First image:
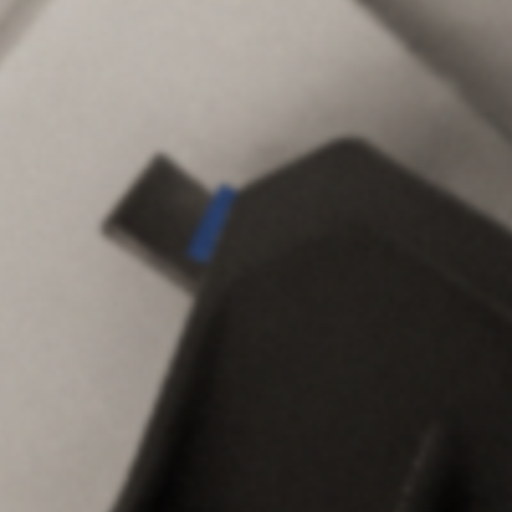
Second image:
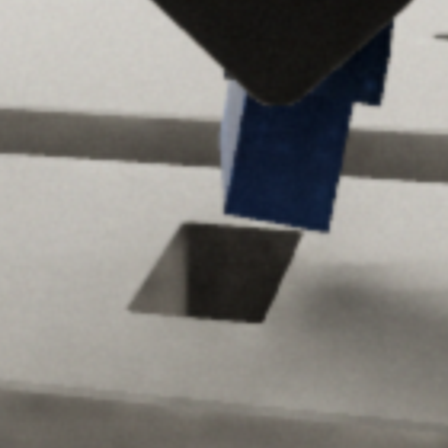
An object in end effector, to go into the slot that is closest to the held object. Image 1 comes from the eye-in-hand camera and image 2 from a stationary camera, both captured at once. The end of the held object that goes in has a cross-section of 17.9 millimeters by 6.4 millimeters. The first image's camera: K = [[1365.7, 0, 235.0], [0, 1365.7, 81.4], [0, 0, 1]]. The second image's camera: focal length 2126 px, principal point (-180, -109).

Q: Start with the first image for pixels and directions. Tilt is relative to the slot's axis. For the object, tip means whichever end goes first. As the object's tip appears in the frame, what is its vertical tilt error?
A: Tip tilted down
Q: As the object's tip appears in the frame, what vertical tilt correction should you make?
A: Tip tilted up
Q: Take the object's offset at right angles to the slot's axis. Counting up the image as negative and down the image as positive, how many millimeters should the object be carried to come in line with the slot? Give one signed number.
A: +1 mm
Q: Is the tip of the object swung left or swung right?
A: It's swung left.
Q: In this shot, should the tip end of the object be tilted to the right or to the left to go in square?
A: It should be tilted to the right.
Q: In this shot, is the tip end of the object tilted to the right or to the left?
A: It's tilted to the left.
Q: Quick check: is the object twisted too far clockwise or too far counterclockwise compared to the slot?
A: counterclockwise
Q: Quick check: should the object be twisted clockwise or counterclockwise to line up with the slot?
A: clockwise
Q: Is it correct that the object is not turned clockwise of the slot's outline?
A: Yes
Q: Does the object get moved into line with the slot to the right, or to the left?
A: left
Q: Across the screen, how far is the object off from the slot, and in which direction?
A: 4 mm to the right
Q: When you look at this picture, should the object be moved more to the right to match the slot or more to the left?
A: left
